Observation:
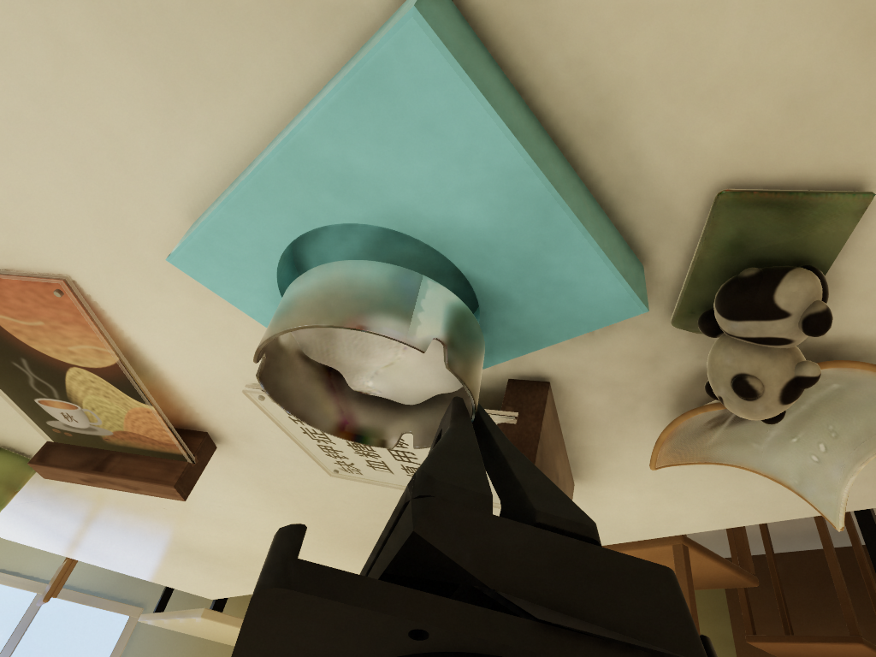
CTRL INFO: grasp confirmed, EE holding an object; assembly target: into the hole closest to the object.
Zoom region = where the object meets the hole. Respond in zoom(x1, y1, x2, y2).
zoom(120, 60, 580, 520)
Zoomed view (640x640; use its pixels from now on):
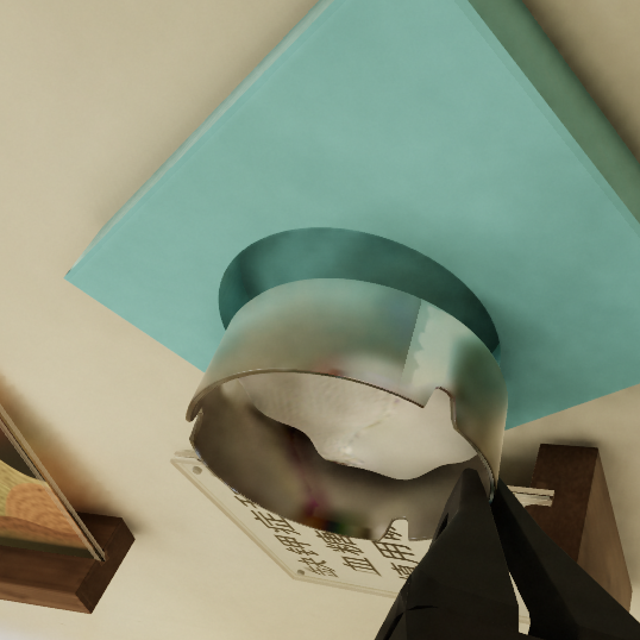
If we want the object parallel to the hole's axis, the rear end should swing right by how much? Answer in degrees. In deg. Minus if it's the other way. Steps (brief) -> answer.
Leading end at (367, 380)
30 mm back along its center line: (340, 469)
If it were straight, that would be at (339, 469)
The difference has a component of 0.8 px right
At about 3.86 px/mm, that's 0.8 / 3.86 = 0.2 mm
Its rear end leans asin(0.2 / 30) = 0° that way
Answer: 0
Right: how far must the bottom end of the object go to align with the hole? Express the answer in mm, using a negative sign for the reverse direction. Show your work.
Leading end at (367, 380), hole at (358, 342)
Gap along the axis ≈ 10.8 mm
Pushed straight in, it lands at (376, 352)
Its miss has a component of 19.8 px right
Scale that way ≈ 3.41 px/mm
Offset = 19.8 / 3.41 = 5.8 mm
Answer: -5.8
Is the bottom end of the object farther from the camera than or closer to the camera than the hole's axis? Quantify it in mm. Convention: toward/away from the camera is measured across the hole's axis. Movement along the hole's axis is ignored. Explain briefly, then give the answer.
Leading end at (367, 380), hole at (358, 342)
Gap along the axis ≈ 10.8 mm
Pushed straight in, it lands at (376, 352)
Its miss has a component of 4.2 px farther from the camera
Scale that way ≈ 2.13 px/mm
Offset = 4.2 / 2.13 = 2.0 mm
Answer: 2.0 mm farther
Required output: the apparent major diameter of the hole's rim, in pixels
291
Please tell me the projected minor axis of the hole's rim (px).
185
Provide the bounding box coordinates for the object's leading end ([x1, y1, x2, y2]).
[229, 275, 507, 457]
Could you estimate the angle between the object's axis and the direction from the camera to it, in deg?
54
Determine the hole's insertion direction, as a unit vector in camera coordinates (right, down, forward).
[0.17, -0.76, 0.62]
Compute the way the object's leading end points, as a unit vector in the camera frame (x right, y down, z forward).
[0.17, -0.77, 0.62]
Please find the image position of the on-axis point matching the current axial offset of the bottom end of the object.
(349, 370)
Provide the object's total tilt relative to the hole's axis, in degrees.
0
